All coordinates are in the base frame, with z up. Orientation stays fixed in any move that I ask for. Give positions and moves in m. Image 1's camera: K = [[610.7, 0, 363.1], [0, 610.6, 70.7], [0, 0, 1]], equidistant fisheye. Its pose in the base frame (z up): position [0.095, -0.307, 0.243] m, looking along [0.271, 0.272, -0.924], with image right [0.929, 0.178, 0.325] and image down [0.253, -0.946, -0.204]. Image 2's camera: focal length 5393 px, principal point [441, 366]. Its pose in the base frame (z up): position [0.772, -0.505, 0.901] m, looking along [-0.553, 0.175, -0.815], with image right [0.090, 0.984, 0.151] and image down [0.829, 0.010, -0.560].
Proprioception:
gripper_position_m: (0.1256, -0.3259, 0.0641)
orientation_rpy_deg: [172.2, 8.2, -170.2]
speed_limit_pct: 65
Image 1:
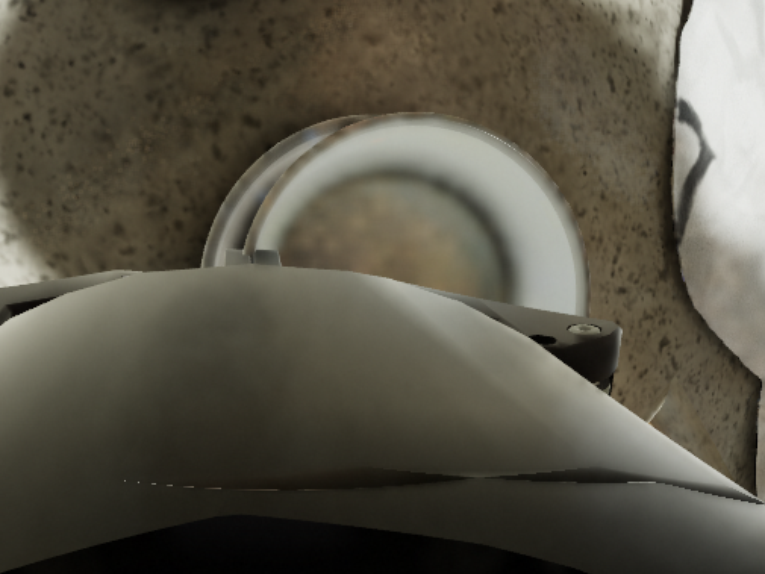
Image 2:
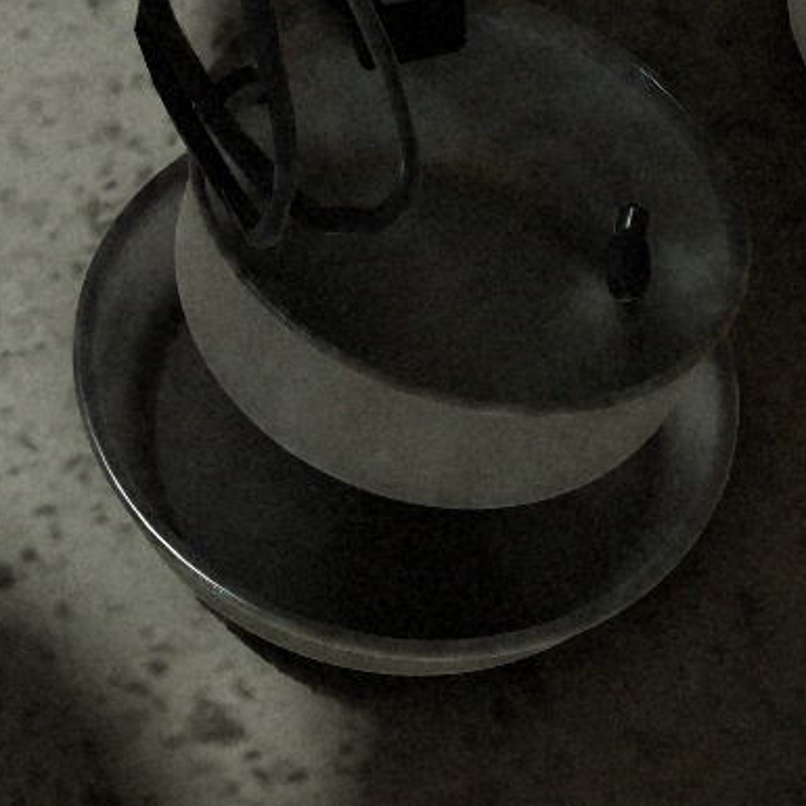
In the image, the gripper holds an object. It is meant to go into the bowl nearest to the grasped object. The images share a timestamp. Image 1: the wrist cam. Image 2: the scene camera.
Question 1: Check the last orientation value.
[172.2, 8.2, -170.2]
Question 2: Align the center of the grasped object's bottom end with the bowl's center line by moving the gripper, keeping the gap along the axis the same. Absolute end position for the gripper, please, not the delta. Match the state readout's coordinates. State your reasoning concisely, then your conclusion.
Now at (0.1256, -0.3259, 0.0641)
Move by (0.0004, 0.0001, 0.0000)
x: 0.1256 + 0.0004 = 0.1260
y: -0.3259 + 0.0001 = -0.3258
z: 0.0641 + 0.0000 = 0.0641
Final answer: (0.1260, -0.3258, 0.0641)
